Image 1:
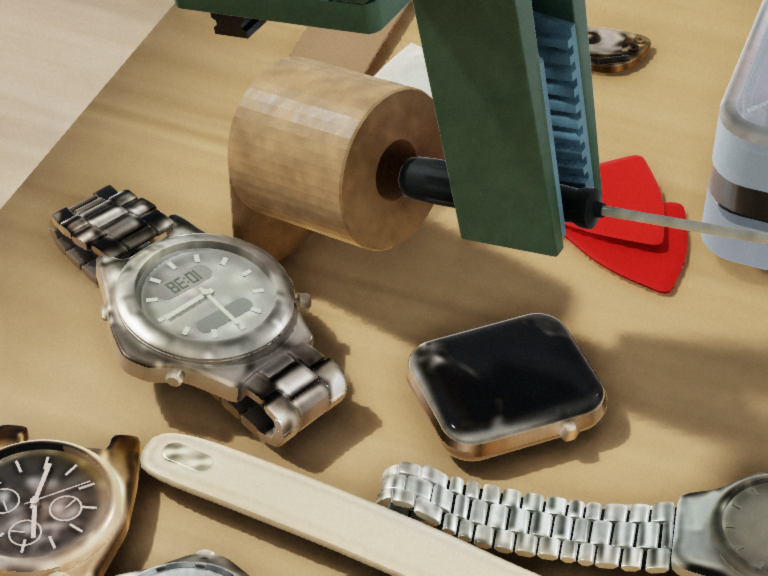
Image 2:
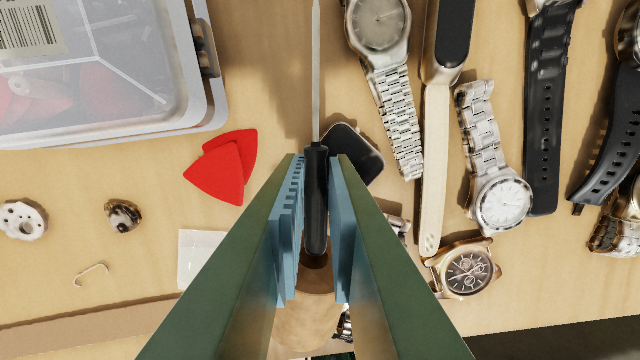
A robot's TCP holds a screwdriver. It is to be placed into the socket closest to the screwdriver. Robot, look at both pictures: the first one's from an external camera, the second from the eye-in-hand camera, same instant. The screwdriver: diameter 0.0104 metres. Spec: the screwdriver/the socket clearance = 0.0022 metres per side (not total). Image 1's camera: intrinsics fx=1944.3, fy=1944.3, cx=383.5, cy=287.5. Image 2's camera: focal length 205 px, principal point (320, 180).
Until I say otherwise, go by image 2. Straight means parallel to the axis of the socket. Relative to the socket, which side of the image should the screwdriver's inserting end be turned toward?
Left
